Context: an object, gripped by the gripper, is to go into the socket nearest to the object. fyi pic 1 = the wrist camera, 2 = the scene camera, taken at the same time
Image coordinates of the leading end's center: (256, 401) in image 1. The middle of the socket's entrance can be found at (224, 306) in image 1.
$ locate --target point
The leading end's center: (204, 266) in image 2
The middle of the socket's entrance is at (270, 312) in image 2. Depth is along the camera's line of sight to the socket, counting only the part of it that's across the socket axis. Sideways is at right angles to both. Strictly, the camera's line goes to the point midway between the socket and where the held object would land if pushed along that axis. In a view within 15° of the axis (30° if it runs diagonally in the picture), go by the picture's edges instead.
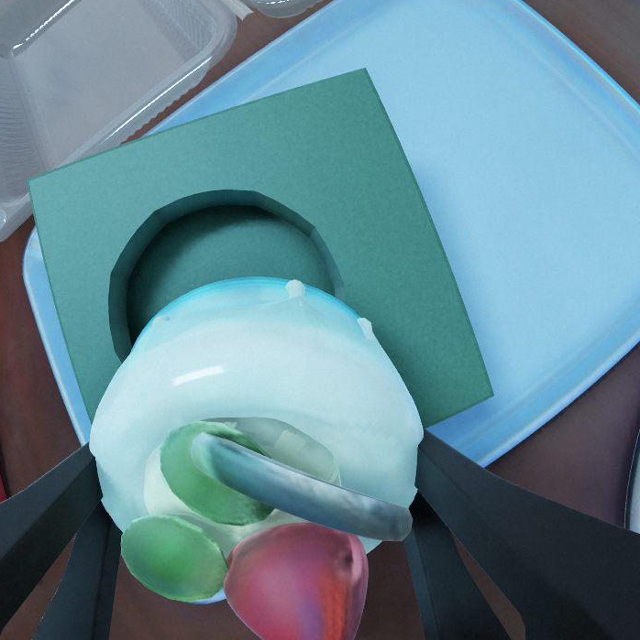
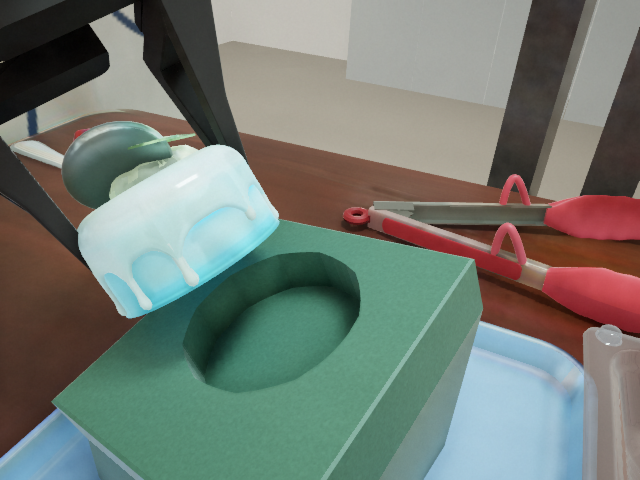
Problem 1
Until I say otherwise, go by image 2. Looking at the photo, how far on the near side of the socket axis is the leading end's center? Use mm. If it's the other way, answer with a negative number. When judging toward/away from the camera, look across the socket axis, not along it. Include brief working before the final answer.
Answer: Leading end at (204, 266), socket at (270, 312)
Gap along the axis ≈ 17.2 mm
Pushed straight in, it lands at (222, 298)
Its miss has a component of 36.0 px to the far side
Scale that way ≈ 1.59 px/mm
Offset = 36.0 / 1.59 = 22.6 mm
=> -22.6
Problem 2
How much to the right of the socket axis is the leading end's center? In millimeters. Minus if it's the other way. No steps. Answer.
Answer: -13.1
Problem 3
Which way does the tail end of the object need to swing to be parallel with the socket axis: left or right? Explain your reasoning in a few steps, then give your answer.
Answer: Leading end at (204, 266)
50 mm back along its center line: (129, 150)
If it were straight, that would be at (140, 152)
The difference has a component of 11.0 px left
At about 3.0 px/mm, that's 11.0 / 3.0 = 3.7 mm
Its tail end leans asin(3.7 / 50) = 4° that way, so its leading end points right
=> Right
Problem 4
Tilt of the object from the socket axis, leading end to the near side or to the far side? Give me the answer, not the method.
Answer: Near side
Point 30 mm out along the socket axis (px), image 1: (213, 303)
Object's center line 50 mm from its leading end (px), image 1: (257, 558)
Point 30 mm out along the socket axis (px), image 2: (239, 251)
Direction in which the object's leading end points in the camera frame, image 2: [0.49, 0.84, 0.22]
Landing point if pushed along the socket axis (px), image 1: (257, 391)
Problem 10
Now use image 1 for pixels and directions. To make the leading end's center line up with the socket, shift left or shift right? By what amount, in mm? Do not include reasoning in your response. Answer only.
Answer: Left, 9.6 mm
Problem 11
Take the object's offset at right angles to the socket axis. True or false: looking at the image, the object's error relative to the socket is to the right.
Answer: True
